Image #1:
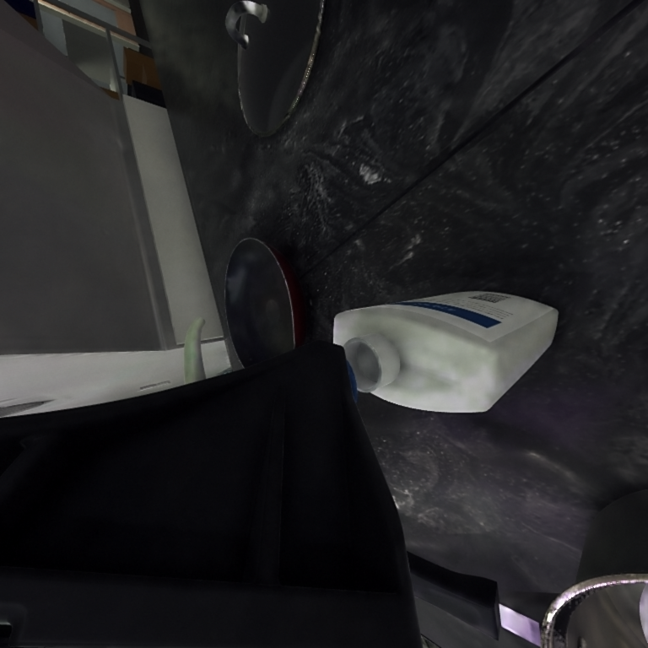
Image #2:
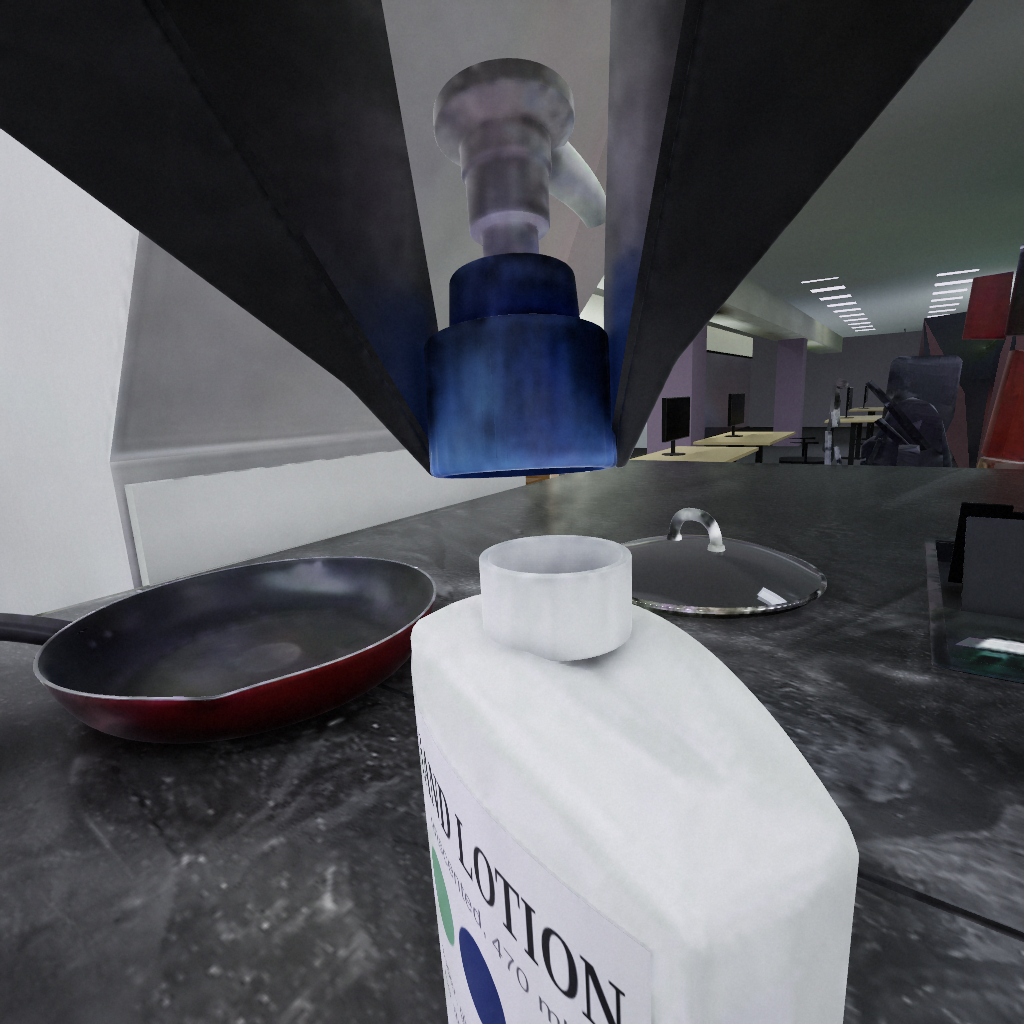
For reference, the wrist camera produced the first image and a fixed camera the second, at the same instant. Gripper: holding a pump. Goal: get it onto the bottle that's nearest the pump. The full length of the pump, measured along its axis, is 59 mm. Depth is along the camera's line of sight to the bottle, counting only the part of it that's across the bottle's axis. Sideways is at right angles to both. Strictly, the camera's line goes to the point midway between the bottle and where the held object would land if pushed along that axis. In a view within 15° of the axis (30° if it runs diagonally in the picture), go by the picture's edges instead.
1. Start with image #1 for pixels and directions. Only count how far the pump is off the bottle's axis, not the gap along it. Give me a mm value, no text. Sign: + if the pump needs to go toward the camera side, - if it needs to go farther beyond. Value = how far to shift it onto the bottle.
2.8
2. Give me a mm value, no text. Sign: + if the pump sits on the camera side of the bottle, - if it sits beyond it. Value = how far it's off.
-2.8
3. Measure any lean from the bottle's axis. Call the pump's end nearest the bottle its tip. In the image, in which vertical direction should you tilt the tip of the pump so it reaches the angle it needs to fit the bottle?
Up
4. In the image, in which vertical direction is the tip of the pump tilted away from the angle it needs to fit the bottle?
Down
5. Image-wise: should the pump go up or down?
Up
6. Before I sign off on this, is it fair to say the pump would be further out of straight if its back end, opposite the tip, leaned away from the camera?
Yes
